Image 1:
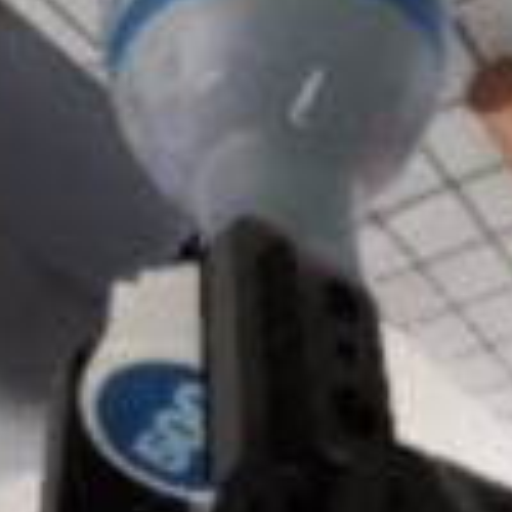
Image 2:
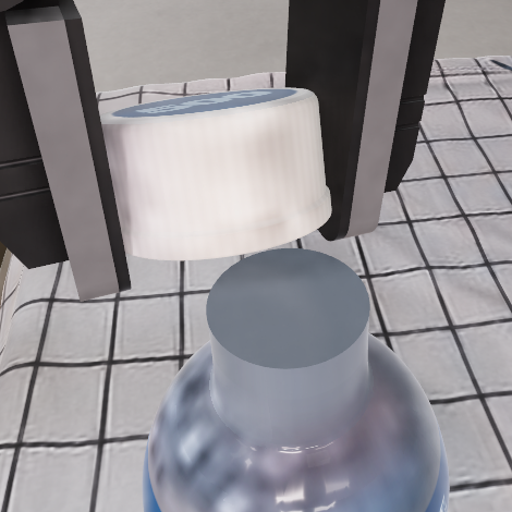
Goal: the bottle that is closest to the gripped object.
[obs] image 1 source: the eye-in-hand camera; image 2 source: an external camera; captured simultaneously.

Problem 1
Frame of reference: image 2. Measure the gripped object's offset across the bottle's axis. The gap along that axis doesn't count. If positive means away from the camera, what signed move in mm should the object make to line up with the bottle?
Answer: -6 mm

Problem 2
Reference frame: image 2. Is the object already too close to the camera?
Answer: No

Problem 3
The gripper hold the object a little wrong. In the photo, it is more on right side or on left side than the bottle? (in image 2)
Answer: Left side

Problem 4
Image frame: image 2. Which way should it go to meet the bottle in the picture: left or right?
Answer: Right

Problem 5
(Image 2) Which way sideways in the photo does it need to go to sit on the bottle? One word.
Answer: right

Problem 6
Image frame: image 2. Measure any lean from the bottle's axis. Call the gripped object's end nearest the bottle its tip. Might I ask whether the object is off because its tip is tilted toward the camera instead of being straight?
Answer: Yes

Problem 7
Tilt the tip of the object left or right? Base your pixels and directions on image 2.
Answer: Left

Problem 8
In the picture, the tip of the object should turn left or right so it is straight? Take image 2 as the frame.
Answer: left
